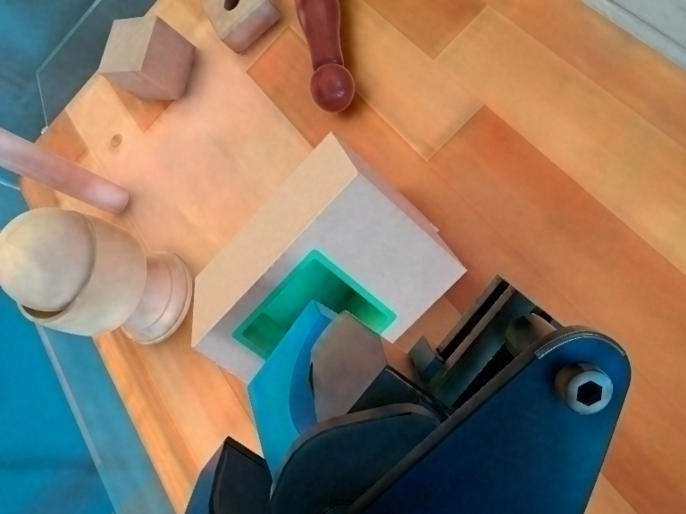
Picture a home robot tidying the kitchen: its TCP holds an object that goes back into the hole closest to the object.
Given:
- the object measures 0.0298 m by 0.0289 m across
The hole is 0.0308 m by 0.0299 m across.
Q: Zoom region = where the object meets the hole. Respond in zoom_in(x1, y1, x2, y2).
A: zoom_in(160, 220, 410, 470)
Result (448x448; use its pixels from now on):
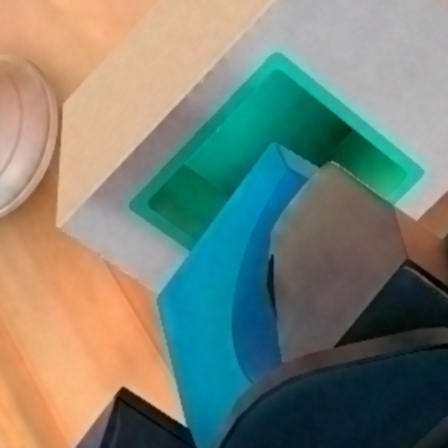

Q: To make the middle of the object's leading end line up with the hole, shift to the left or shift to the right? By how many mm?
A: right, 1 mm

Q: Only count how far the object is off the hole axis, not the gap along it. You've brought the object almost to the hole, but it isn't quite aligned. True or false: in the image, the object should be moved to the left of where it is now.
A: False

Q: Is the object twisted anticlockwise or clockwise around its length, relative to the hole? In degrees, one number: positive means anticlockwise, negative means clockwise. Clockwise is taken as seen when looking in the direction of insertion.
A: +6.0

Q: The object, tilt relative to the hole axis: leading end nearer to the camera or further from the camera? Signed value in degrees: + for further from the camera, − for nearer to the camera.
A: +1.3

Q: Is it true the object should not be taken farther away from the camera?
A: Yes

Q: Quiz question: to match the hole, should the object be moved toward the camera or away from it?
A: Toward it

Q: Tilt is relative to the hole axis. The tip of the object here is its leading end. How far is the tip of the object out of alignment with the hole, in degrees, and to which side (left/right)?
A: 5.2 degrees, left

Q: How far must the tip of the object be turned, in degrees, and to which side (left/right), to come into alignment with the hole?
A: 5.2 degrees, right

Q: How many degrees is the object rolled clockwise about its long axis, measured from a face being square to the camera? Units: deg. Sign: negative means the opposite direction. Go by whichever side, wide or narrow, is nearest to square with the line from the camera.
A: -32.2
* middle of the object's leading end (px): x=289, y=262
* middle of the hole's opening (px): x=279, y=189
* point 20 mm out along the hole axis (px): x=297, y=256
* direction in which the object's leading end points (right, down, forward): [-0.25, -0.35, 0.90]
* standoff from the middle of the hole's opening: 17 mm
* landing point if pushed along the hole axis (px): x=274, y=205
